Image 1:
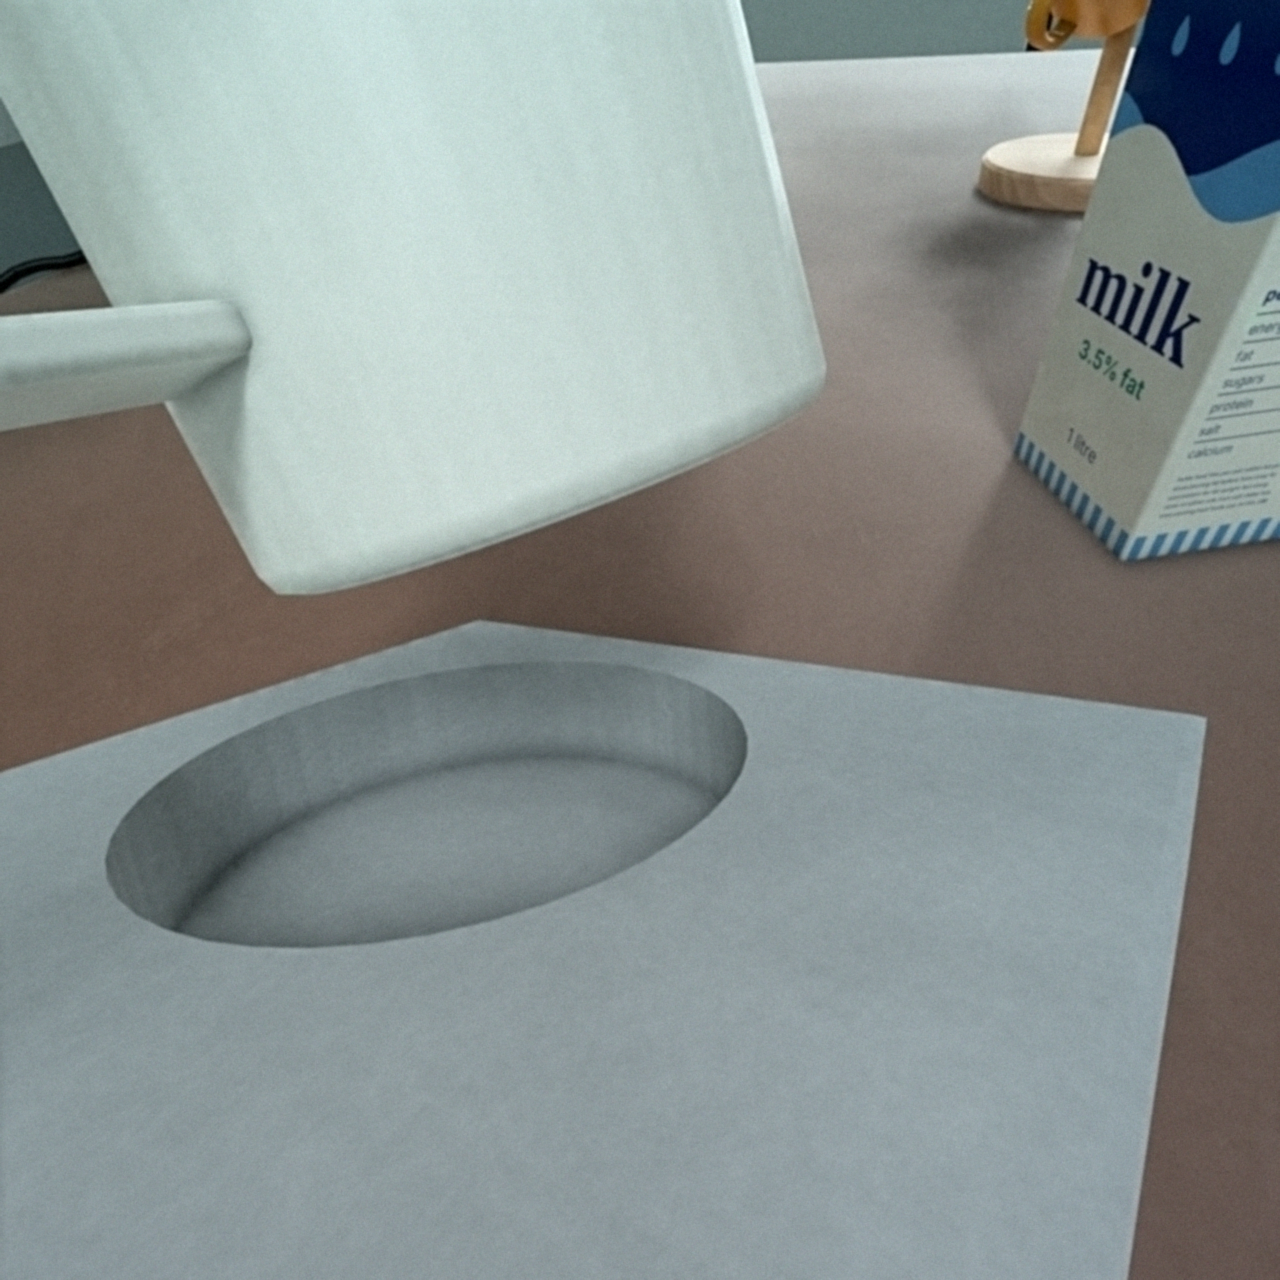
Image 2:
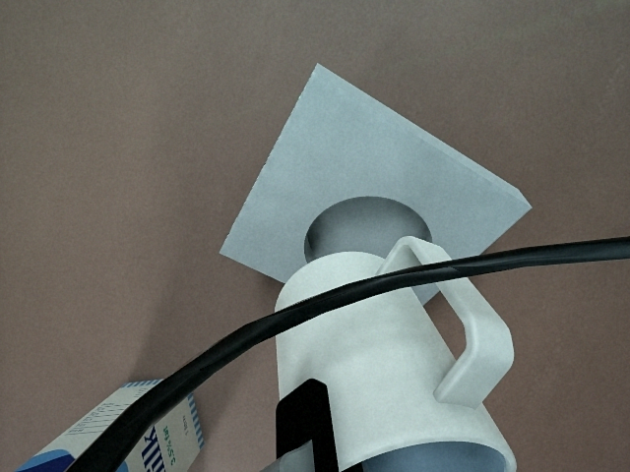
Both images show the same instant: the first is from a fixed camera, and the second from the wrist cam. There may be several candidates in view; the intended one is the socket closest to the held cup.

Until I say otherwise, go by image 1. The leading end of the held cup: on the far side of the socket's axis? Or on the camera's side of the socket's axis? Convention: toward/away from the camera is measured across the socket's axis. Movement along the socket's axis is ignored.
far side
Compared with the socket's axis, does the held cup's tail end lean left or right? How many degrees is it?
left, 14°
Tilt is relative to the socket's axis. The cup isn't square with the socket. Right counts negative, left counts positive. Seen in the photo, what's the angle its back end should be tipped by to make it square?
-14°
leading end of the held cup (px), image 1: x=554, y=491
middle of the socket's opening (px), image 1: x=453, y=752
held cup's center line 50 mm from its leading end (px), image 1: x=405, y=98
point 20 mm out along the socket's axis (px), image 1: x=429, y=611
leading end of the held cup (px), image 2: x=342, y=305
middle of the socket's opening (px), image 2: x=367, y=251
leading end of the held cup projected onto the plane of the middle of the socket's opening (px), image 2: x=343, y=268
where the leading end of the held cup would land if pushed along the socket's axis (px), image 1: x=579, y=708
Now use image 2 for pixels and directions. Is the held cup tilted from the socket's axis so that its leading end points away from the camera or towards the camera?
away
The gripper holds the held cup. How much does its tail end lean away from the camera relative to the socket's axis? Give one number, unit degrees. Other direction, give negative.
-3
